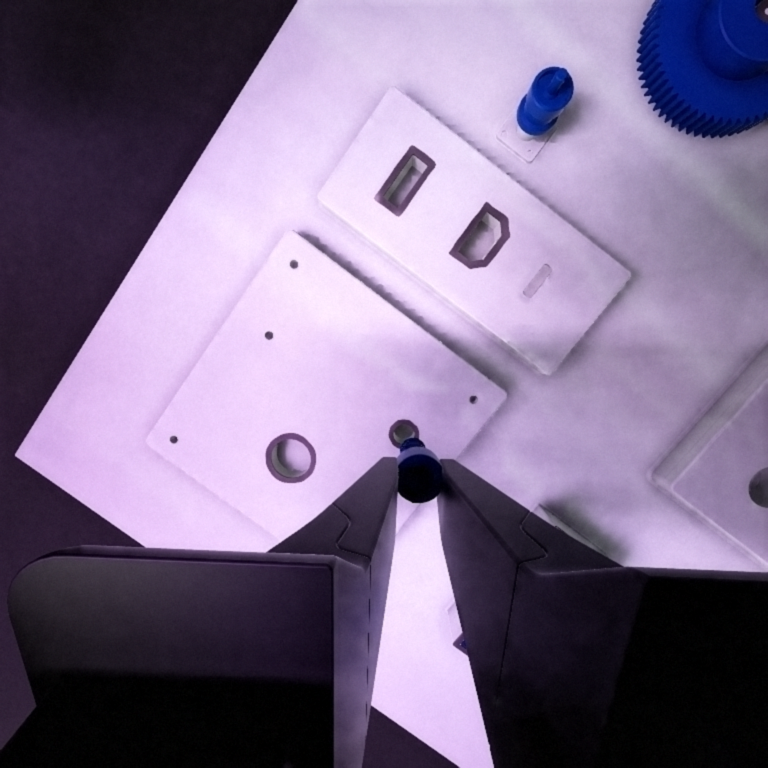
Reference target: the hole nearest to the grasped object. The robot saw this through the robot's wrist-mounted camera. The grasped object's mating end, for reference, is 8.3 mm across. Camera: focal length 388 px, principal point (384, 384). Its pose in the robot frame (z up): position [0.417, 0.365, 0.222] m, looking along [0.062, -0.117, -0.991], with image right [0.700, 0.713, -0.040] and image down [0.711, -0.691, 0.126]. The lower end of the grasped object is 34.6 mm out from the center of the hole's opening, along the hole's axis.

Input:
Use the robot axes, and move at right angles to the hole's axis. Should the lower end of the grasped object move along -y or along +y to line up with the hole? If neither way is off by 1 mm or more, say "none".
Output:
-y
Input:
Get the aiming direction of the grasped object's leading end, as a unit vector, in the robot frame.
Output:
[0.00, -0.04, -1.00]
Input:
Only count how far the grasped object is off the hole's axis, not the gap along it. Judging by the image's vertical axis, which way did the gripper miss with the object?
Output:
Up
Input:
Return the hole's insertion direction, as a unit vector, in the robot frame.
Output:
[0.00, 0.00, -1.00]
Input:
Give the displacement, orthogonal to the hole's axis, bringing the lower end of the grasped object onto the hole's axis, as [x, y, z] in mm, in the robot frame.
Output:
[1.2, -4.6, 0.0]
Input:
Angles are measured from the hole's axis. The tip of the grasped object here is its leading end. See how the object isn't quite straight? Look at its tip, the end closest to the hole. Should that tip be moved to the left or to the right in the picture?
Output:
Right
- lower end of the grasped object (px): (412, 449)
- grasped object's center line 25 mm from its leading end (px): (418, 475)
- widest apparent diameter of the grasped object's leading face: 26 px
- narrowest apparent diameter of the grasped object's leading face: 25 px
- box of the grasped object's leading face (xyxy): [400, 437, 425, 462]
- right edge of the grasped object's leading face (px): (425, 449)
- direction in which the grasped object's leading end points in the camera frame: [0.01, -0.10, 1.00]
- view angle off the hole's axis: 15 deg
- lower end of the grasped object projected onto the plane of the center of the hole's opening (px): (409, 425)
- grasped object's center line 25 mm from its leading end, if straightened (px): (415, 477)
